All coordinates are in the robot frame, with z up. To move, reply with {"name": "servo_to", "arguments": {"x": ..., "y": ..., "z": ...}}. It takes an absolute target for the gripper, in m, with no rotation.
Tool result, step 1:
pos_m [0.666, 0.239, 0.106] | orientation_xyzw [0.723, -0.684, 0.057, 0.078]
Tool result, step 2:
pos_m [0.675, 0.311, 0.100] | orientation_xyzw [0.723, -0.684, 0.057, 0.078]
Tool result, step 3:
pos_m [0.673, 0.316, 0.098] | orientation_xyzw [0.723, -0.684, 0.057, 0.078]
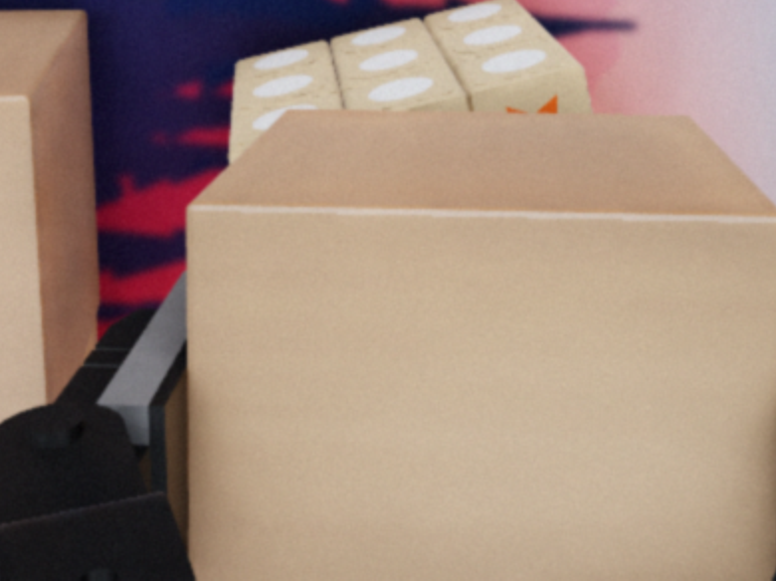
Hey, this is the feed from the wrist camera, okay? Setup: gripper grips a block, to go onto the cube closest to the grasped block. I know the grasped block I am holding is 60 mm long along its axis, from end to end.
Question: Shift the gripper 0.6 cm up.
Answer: {"name": "servo_to", "arguments": {"x": 0.673, "y": 0.316, "z": 0.104}}
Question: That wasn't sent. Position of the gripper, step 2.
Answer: [0.675, 0.311, 0.100]
